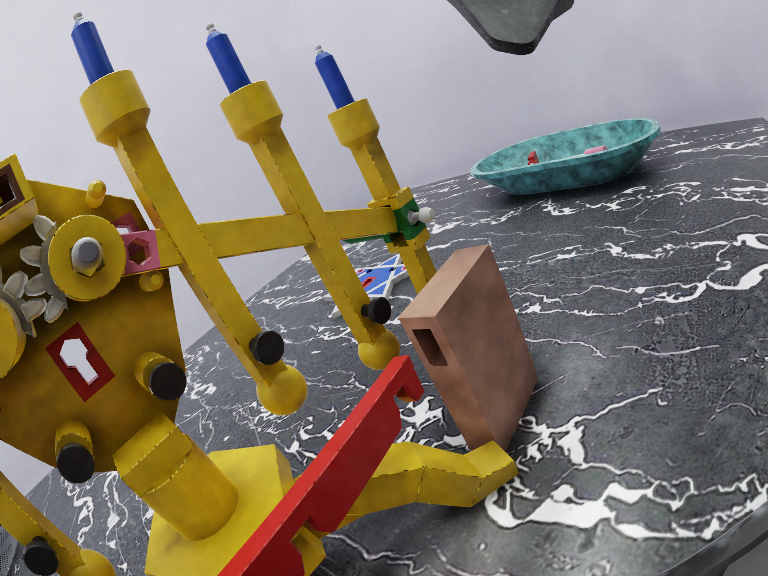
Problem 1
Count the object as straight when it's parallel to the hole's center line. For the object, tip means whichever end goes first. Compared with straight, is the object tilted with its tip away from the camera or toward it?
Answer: It's tilted with its tip away from the camera.
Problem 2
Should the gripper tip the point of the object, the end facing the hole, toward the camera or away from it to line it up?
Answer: Toward the camera
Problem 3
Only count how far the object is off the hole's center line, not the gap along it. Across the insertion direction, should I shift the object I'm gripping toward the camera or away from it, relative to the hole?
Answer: I should shift it away from the camera.
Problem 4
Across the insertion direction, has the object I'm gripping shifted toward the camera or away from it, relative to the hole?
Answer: It has shifted toward the camera.
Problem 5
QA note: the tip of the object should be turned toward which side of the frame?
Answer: Right
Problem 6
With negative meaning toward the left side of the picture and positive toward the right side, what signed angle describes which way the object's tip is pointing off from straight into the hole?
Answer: -2°
